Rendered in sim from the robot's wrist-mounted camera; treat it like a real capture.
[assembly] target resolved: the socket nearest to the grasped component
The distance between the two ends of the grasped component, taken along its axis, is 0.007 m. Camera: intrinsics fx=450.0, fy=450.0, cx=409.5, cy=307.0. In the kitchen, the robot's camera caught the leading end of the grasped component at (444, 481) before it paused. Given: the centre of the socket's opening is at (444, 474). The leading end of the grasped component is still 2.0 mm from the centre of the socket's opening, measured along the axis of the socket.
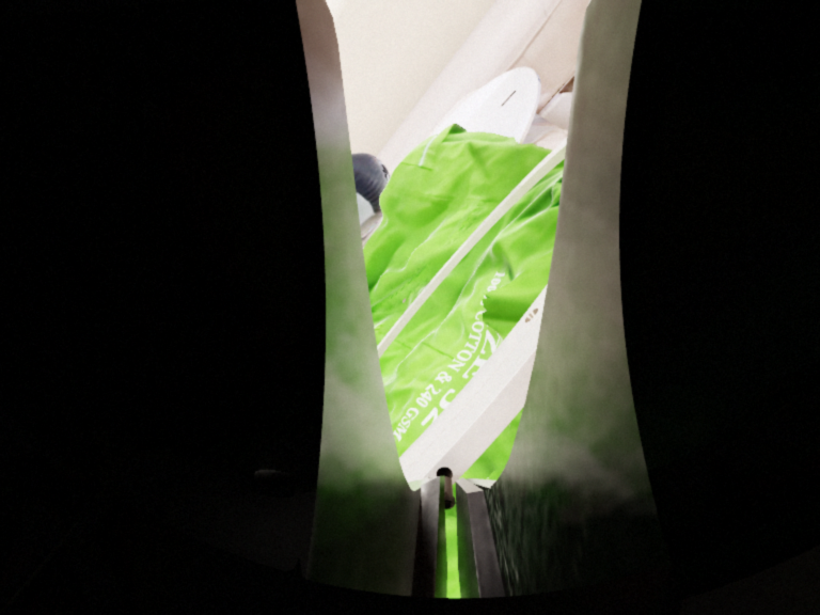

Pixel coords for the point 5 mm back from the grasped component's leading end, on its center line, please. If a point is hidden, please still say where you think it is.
(445, 498)
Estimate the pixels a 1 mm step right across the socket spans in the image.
3.7
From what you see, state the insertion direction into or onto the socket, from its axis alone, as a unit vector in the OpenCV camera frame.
[0.04, -0.19, 0.98]
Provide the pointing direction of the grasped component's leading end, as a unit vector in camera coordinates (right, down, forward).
[-0.01, -0.54, 0.84]
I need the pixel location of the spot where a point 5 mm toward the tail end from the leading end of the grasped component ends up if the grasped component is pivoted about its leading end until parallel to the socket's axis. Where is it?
(444, 492)
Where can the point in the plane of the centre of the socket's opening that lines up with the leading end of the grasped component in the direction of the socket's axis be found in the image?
(443, 477)
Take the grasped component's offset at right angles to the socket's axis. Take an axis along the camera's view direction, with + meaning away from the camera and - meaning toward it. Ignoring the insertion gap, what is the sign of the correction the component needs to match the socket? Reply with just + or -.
-
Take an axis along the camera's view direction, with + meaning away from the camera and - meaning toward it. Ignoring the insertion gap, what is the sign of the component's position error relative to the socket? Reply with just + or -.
+
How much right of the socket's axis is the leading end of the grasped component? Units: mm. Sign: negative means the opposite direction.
-0.2
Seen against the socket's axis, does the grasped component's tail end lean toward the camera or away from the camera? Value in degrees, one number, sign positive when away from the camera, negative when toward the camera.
22
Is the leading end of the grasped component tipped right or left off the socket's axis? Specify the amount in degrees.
1 deg left
